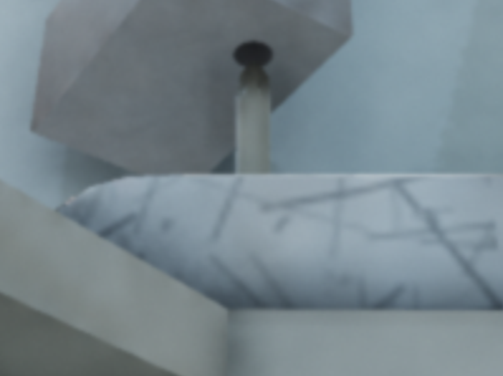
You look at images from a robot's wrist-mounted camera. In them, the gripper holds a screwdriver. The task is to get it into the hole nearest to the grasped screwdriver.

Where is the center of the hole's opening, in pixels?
x=253, y=54
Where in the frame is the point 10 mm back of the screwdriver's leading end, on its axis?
x=253, y=117
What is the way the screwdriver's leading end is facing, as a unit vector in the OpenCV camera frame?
[0.03, -0.90, 0.44]
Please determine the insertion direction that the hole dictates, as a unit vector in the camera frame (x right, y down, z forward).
[0.03, -0.82, 0.58]
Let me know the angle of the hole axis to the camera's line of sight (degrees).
47
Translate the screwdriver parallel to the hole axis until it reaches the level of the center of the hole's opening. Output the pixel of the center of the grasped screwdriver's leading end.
x=254, y=53
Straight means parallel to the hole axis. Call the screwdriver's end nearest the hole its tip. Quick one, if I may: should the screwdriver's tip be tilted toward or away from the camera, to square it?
Away
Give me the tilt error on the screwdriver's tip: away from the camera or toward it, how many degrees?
Toward the camera, 9°
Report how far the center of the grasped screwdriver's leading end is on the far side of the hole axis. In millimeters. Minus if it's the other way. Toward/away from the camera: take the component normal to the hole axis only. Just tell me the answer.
-0.3
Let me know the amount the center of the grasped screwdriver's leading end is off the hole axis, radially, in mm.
0.3
